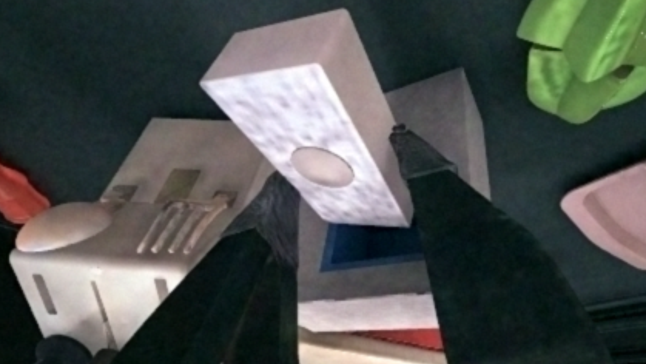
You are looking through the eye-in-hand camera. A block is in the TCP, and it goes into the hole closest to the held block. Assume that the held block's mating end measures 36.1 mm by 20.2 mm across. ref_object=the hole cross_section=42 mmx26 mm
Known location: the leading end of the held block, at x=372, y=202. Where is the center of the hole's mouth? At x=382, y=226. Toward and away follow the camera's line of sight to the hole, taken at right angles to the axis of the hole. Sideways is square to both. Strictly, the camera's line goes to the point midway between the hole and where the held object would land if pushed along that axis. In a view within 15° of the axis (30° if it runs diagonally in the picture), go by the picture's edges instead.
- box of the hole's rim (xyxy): [330, 187, 435, 264]
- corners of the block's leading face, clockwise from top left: x=340, y=181, x=421, y=182, x=411, y=228, x=325, y=222
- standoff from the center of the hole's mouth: 3 mm
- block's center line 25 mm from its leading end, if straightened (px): x=338, y=165

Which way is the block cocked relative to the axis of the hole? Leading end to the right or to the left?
left

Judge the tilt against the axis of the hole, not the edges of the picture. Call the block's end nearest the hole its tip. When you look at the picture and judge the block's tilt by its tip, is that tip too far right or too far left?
The tip is too far left.

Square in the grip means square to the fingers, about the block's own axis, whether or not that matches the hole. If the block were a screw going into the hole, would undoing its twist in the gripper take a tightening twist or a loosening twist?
It would take a loosening twist of 20.3 degrees.

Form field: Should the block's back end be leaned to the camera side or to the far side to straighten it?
The back end should be leaned 5.6° to the far side.

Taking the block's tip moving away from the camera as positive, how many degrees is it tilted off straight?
5.6°

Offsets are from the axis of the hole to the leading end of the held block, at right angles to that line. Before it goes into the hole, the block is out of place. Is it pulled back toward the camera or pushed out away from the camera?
Pushed out

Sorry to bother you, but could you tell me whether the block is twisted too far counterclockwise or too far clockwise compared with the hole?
Clockwise
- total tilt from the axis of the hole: 7.8°
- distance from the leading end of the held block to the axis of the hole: 11 mm
